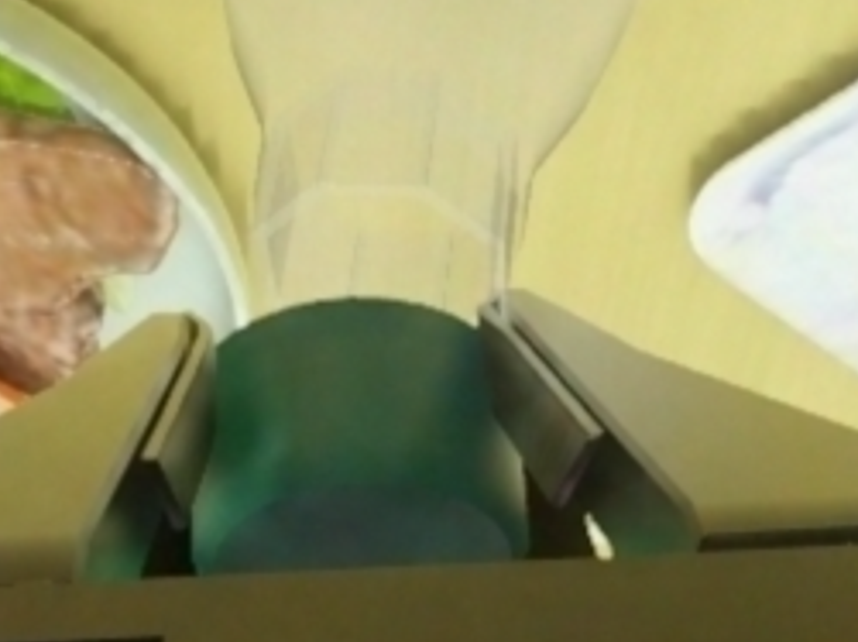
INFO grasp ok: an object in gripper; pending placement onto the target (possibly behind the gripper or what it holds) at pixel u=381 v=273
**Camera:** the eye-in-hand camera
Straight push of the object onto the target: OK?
No. Tilt the object's rear end 9° left and 2° farther from the camera, pivoting on its leading end. Move the object 10.8 mm closer to the camera. Then guide it straight on.

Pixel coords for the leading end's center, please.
(354, 407)

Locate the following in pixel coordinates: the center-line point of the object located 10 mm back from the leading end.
(358, 492)

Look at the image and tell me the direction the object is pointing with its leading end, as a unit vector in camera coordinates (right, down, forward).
[-0.05, -0.81, 0.59]

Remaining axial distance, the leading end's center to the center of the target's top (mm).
7.8 mm

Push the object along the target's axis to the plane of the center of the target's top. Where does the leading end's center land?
(364, 344)

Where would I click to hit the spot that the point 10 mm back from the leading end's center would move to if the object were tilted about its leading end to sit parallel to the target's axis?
(341, 493)
